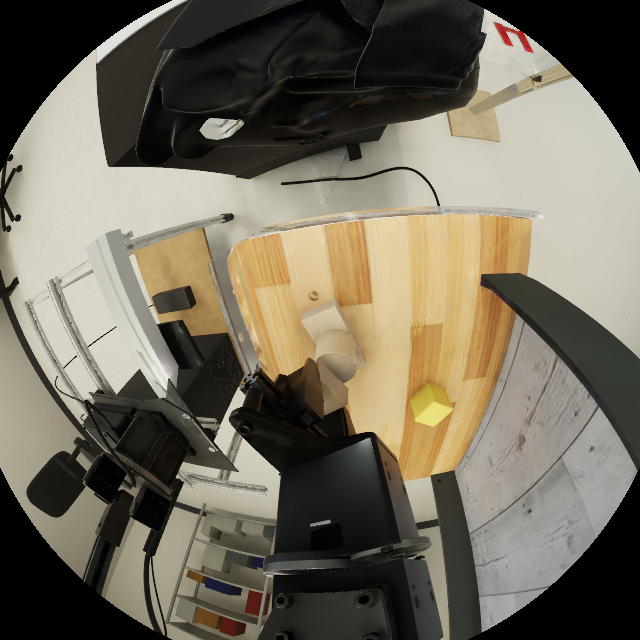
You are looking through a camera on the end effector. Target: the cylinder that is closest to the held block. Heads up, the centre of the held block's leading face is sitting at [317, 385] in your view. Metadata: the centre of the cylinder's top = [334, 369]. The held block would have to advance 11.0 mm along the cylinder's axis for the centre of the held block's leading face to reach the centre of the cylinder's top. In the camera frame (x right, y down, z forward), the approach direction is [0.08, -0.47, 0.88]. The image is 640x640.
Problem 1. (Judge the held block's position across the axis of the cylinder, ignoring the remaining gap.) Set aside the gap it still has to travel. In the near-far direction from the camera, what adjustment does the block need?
Move it nearer the camera.
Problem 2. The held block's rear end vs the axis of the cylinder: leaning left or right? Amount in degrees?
2° left
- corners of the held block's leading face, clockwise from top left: [285, 380], [319, 359], [349, 388], [314, 406]
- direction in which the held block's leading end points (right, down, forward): [0.11, -0.47, 0.88]
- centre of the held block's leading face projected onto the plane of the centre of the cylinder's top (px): [318, 374]
